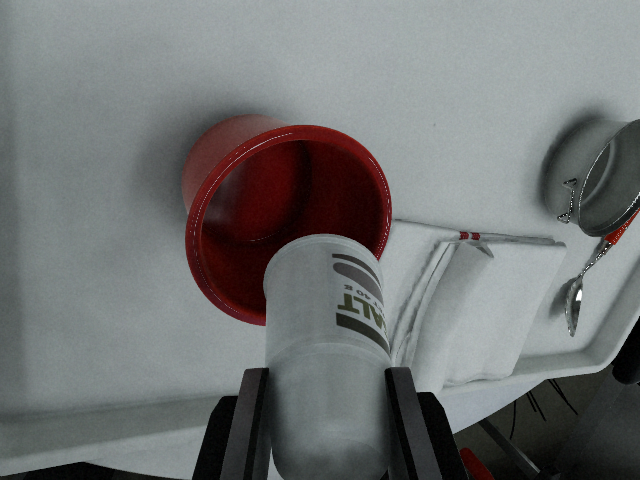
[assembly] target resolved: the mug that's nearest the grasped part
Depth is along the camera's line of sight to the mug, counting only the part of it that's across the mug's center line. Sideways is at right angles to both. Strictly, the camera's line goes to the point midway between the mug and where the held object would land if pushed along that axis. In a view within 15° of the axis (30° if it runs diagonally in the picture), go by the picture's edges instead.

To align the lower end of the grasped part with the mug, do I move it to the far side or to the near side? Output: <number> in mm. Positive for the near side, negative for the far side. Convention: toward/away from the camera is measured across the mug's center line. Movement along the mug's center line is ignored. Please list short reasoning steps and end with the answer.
Leading end at (323, 284), mug at (299, 236)
Gap along the axis ≈ 23.4 mm
Pushed straight in, it lands at (301, 257)
Its miss has a component of 16.5 px to the far side
Scale that way ≈ 1.94 px/mm
Offset = 16.5 / 1.94 = 8.5 mm
Answer: 8.5
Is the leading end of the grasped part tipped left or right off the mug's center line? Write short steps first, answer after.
Leading end at (323, 284)
50 mm back along its center line: (326, 395)
If it were straight, that would be at (397, 372)
The difference has a component of 68.1 px left
At about 3.62 px/mm, that's 68.1 / 3.62 = 18.8 mm
Its tail end leans asin(18.8 / 50) = 22° that way, so its leading end points right
Answer: Right
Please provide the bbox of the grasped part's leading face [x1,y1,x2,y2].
[264, 233, 382, 328]
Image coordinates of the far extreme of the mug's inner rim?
(347, 291)
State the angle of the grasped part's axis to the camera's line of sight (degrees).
38
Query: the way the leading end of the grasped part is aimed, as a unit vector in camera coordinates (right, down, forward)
[-0.01, -0.52, 0.86]
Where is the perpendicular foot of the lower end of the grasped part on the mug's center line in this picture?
(322, 261)
